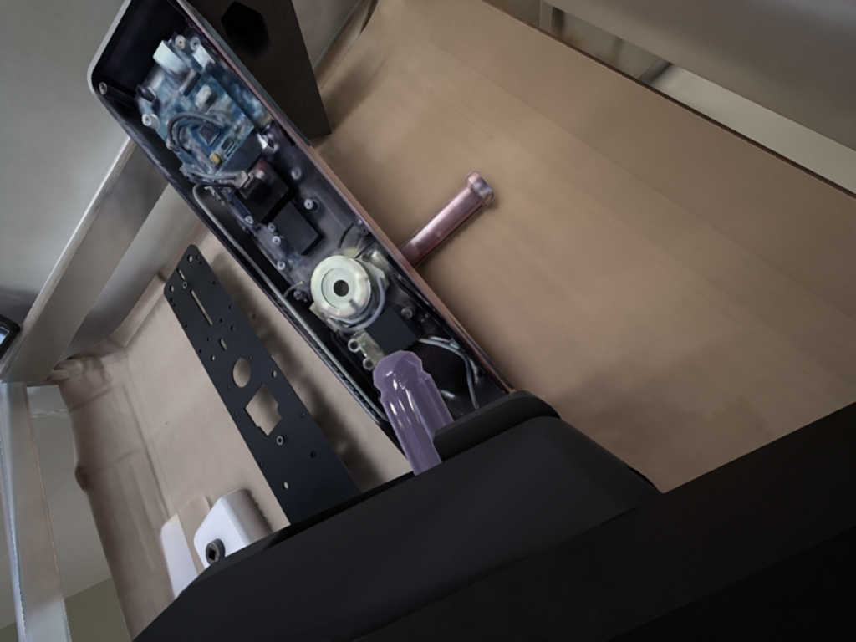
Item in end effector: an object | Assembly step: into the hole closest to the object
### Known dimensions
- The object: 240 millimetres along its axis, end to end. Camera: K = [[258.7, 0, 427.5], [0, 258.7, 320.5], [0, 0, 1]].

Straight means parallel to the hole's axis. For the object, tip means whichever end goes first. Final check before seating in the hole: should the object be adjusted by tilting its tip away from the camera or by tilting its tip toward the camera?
It should be adjusted by tilting its tip 6° away from the camera.
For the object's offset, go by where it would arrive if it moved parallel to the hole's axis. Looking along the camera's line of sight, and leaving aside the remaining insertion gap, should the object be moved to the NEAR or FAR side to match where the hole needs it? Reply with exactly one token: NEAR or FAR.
FAR
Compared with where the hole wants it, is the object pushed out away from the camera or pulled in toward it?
Pulled in
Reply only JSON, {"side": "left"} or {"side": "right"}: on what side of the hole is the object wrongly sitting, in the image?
{"side": "left"}
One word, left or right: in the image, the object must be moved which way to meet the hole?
right
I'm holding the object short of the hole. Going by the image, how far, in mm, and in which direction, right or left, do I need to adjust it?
3.5 mm, right
